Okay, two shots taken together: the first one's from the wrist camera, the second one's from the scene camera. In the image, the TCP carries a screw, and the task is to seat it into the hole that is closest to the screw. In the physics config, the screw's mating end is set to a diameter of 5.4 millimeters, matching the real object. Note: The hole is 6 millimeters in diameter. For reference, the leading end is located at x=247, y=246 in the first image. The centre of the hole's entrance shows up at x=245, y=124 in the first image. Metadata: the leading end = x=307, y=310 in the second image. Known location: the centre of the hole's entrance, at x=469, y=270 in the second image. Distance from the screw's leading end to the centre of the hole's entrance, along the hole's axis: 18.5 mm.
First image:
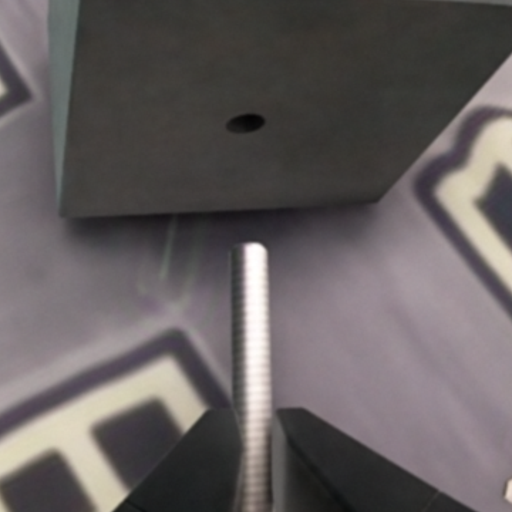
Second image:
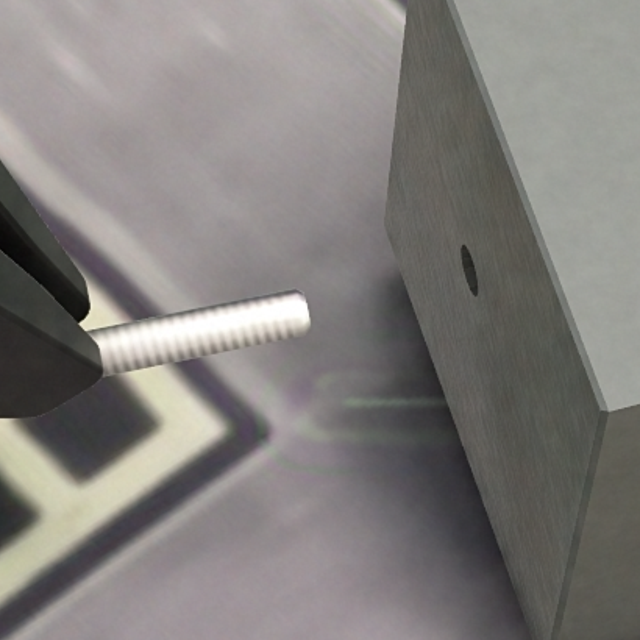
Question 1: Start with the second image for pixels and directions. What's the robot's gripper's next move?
Tilt the screw's rear end 2° toward the bottom of the picture and 7° toward the viewer, pivoting on its leading end. Shift the screw 3.6 mm toward the viewer. Then slide it straight in.
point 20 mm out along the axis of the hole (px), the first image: x=266, y=248
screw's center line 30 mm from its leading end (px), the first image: x=252, y=455
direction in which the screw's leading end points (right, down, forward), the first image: [0.00, -0.95, 0.30]
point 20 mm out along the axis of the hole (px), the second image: x=299, y=312
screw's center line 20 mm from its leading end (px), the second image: x=133, y=345
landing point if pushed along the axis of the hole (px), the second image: x=462, y=271
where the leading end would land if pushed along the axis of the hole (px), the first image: x=229, y=134
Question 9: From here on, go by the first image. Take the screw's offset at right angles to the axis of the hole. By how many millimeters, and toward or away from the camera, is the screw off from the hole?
2.5 mm away from the camera.
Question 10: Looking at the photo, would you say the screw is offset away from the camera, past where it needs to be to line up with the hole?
Yes
